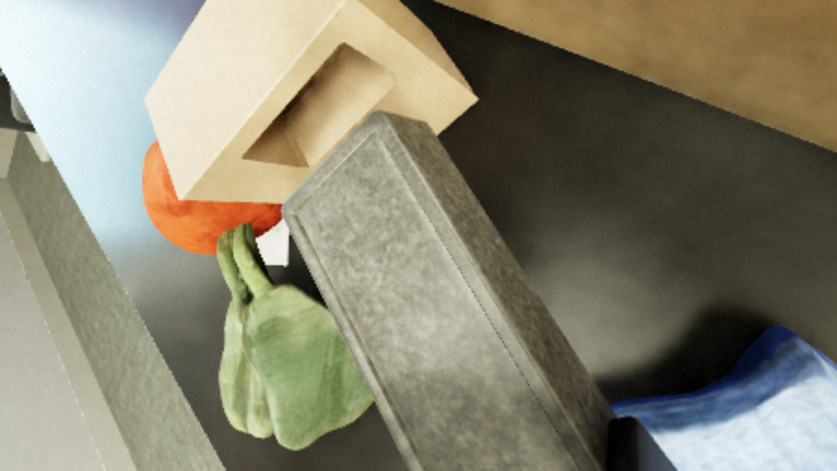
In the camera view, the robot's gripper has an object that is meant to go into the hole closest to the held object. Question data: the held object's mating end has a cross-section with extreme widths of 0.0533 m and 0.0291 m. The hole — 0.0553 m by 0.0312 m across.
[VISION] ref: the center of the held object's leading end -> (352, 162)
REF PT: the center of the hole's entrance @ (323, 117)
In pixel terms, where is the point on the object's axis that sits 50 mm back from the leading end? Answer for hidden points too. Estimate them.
(427, 292)
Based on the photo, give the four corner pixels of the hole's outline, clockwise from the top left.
(342, 40), (401, 77), (309, 169), (239, 158)
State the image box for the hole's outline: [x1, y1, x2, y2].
[239, 40, 401, 169]
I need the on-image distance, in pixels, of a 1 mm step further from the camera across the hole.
1.8
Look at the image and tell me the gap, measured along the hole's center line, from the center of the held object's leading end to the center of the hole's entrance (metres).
0.021 m
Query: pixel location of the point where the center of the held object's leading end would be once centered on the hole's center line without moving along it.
(347, 163)
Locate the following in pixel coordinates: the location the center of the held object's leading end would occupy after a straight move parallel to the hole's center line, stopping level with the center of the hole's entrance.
(328, 117)
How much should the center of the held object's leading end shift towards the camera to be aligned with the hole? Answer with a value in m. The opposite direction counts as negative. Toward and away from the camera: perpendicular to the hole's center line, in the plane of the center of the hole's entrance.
0.001
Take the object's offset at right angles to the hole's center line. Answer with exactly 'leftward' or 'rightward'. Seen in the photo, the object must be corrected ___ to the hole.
leftward
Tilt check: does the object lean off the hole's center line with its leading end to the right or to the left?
left
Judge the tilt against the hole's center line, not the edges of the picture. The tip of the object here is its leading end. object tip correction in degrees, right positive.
1.6
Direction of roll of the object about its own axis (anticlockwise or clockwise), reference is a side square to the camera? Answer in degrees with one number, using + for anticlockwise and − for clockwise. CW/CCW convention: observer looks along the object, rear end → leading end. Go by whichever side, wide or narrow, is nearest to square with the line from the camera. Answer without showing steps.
34.2
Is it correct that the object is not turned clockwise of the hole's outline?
Yes
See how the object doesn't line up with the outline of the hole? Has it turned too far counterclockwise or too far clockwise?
counterclockwise
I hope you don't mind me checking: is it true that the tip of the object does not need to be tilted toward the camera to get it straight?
Yes
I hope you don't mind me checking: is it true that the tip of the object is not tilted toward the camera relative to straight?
No
